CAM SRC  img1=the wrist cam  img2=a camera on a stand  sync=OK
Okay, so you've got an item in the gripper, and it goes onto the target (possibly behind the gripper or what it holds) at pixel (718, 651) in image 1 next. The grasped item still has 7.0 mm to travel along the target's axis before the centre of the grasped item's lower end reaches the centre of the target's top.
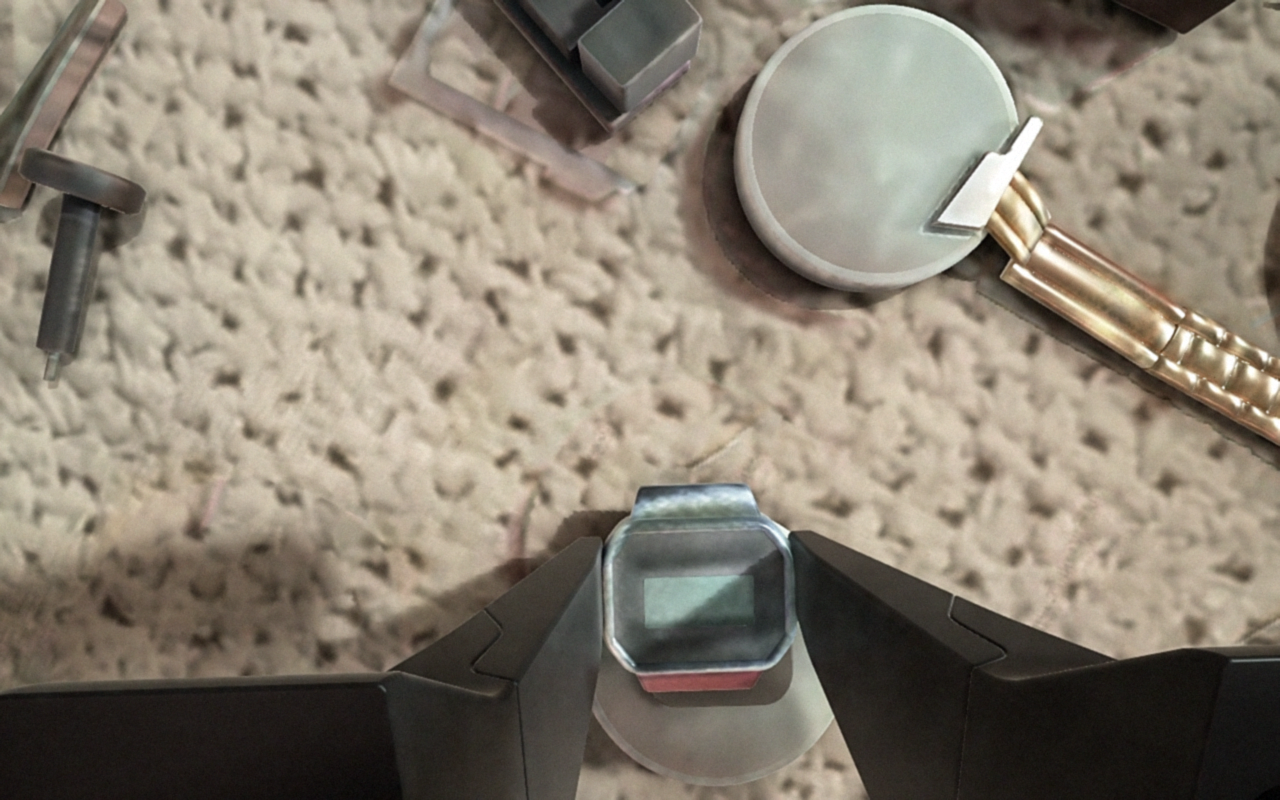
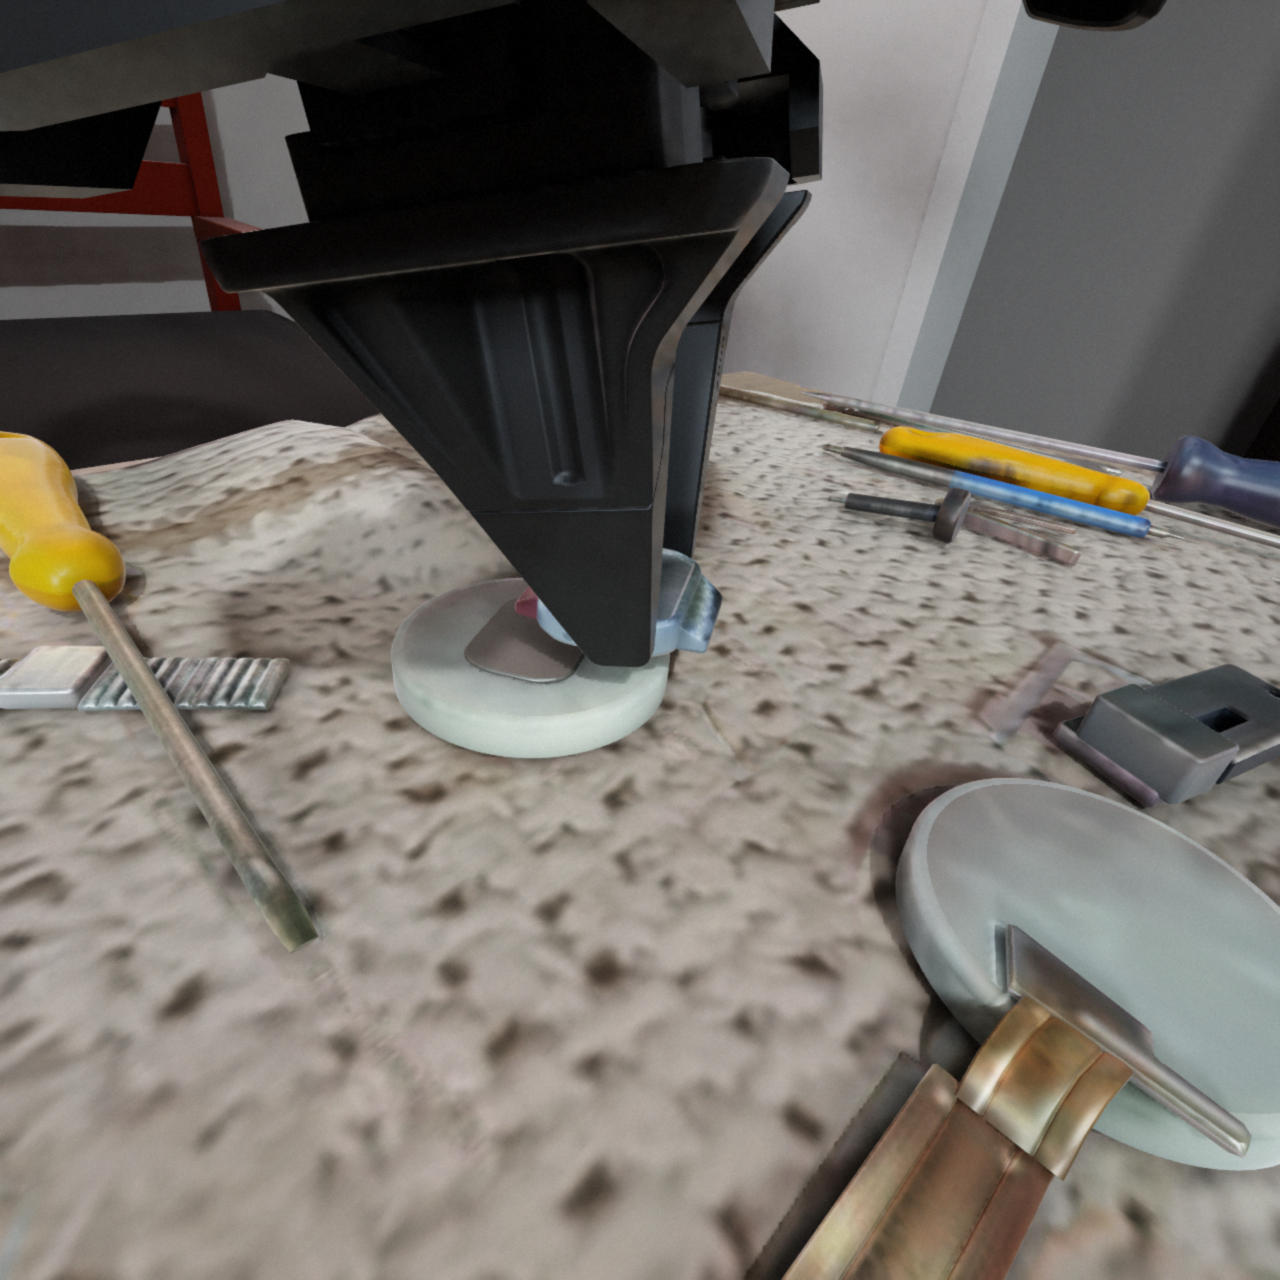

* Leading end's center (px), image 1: [695, 583]
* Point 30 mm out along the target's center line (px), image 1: [745, 742]
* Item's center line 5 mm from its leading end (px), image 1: [697, 593]
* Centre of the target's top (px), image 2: [536, 634]
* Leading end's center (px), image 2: [621, 609]
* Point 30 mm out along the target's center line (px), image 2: [540, 495]
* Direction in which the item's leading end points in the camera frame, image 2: [-0.09, 0.84, 0.53]
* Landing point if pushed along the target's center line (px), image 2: [618, 638]
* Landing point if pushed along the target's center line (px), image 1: [692, 572]
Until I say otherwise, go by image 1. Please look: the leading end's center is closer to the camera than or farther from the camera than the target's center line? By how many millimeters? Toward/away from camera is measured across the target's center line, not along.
17 mm closer
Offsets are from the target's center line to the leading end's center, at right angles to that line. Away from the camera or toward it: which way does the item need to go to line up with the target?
away
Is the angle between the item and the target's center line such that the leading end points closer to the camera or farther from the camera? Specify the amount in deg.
0.5 degrees closer
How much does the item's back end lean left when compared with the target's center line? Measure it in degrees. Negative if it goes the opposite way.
-0.4
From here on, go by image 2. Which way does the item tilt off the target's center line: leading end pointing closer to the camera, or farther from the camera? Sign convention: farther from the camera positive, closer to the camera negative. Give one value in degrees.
+0.4
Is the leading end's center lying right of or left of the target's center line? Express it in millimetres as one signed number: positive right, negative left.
+17
